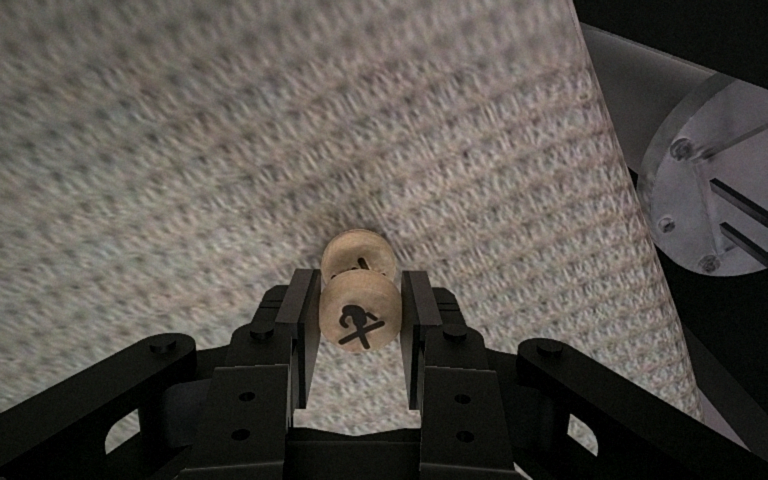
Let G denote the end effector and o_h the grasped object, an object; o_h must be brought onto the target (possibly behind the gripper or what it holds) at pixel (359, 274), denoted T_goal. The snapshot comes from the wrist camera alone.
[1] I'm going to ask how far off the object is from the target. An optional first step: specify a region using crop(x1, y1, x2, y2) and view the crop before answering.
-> crop(280, 200, 440, 360)
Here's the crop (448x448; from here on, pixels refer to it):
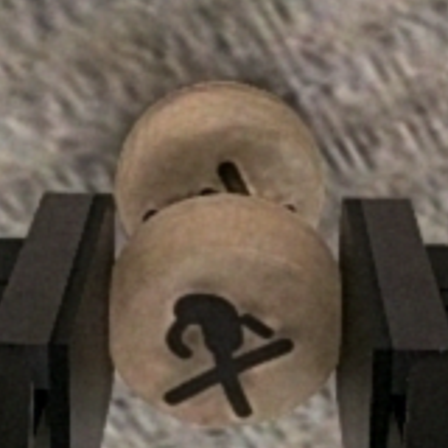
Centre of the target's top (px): (223, 209)
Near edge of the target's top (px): (213, 122)
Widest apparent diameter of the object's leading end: 225 px
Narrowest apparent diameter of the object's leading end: 175 px
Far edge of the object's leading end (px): (236, 363)
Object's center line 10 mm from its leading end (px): (225, 342)
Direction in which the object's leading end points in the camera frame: [-0.02, -0.54, 0.84]
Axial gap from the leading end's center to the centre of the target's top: 19 mm
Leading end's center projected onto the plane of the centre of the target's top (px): (216, 184)
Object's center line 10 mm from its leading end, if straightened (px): (233, 337)

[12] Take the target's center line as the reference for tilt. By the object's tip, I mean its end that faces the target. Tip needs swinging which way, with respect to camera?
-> Away from the camera.

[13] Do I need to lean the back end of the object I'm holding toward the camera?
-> Yes.

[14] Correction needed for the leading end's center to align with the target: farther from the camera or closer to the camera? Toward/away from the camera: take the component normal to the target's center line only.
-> Farther

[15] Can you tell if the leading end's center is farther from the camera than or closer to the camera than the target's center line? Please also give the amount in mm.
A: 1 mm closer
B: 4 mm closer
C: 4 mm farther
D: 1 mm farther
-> B

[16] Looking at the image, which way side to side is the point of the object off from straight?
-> Right

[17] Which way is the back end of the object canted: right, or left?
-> It's canted left.
